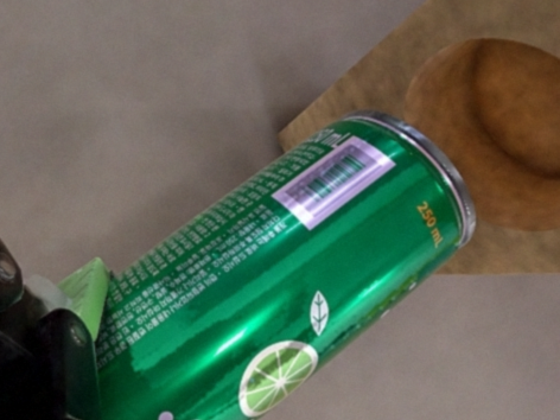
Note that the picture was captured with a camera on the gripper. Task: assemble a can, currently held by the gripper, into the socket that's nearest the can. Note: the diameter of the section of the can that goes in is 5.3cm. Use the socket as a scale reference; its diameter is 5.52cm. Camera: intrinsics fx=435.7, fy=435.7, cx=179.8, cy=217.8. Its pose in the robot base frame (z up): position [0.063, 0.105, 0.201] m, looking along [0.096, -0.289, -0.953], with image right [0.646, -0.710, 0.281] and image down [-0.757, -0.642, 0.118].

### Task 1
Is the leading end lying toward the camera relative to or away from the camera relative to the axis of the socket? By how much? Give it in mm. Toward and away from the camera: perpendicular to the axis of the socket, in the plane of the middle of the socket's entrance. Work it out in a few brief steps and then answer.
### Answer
Leading end at (395, 181), socket at (489, 141)
Gap along the axis ≈ 17.0 mm
Pushed straight in, it lands at (436, 156)
Its miss has a component of 50.6 px away from the camera
Scale that way ≈ 2.79 px/mm
Offset = 50.6 / 2.79 = 18.1 mm
Answer: 18.1 mm away
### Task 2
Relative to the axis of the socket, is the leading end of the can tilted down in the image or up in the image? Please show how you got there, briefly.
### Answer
Leading end at (395, 181)
50 mm back along its center line: (265, 281)
If it were straight, that would be at (259, 266)
The difference has a component of 16.8 px down in the image
At about 3.62 px/mm, that's 16.8 / 3.62 = 4.6 mm
Its back end leans asin(4.6 / 50) = 5° that way, so its leading end points up in the image
Answer: up
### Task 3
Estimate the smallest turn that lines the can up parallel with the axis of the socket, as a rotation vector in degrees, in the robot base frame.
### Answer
[1, 2, -7]
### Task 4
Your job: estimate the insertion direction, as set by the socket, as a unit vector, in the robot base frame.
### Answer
[0.94, -0.35, 0.00]
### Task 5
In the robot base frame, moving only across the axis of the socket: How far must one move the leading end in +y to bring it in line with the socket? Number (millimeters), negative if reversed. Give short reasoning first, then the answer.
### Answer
Move down in the image ≈ 4.4 mm, along [-0.31, -0.84, 0.44]
Move away from the camera ≈ -18.1 mm, along [-0.15, -0.41, -0.90]
y: 4.4 × -0.84 + -18.1 × -0.41 = 3.7 mm
Answer: 3.7
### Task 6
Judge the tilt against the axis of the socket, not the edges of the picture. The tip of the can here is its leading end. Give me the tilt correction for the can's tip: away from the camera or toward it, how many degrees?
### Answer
Away from the camera, 5°
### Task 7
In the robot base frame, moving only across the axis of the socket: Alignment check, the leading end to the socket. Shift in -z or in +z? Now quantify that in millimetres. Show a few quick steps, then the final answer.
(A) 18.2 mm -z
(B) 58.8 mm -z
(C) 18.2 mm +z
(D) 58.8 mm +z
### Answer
Move down in the image ≈ 4.4 mm, along [-0.31, -0.84, 0.44]
Move away from the camera ≈ -18.1 mm, along [-0.15, -0.41, -0.90]
z: 4.4 × 0.44 + -18.1 × -0.9 = 18.2 mm
Answer: C
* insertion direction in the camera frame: [0.85, -0.49, 0.19]
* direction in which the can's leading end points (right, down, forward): [0.80, -0.58, 0.13]
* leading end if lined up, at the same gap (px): (442, 170)
